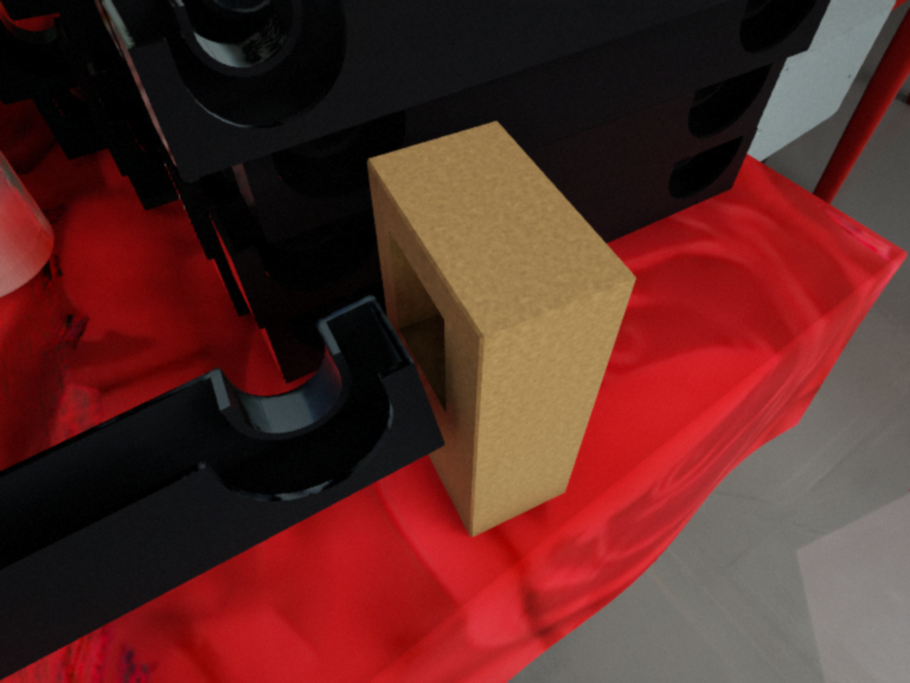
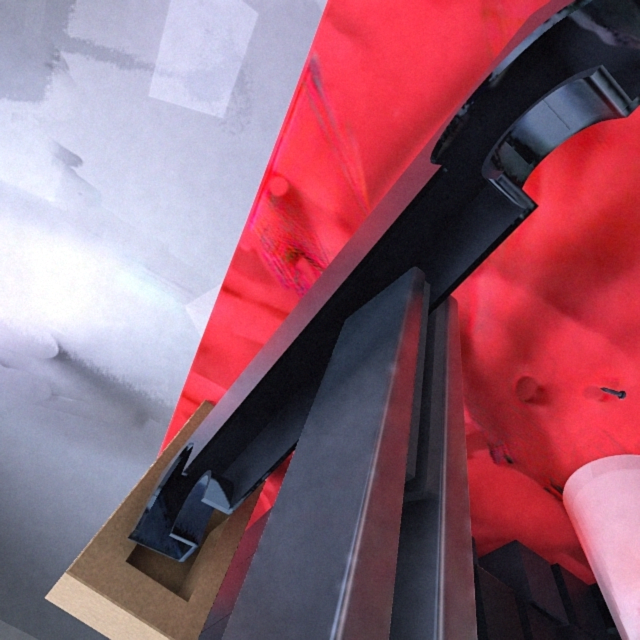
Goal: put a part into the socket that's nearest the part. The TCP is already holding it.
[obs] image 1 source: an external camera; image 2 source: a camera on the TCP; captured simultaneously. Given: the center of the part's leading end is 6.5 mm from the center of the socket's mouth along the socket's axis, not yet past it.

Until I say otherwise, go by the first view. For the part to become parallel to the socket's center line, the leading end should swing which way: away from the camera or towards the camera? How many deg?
Away, 6°
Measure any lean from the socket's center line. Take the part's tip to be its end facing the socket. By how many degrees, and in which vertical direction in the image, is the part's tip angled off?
5° up
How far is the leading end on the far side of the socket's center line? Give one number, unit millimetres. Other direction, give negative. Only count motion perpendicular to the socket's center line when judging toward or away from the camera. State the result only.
-5
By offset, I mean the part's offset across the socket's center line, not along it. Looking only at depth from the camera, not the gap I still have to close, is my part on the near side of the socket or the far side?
It's on the near side.
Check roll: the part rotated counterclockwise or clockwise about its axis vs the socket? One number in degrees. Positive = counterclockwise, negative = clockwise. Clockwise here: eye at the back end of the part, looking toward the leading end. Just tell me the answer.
8
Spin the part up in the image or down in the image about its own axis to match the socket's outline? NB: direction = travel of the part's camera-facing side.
Down
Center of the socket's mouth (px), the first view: (418, 325)
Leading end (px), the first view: (410, 371)
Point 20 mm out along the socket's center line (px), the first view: (334, 356)
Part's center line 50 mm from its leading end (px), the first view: (189, 482)
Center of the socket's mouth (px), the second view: (183, 536)
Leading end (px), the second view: (171, 514)
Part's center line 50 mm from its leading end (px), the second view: (236, 440)
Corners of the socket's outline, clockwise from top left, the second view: (179, 481), (229, 516), (188, 602), (125, 561)
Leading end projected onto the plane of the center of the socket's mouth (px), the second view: (164, 520)
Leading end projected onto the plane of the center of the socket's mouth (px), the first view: (437, 360)
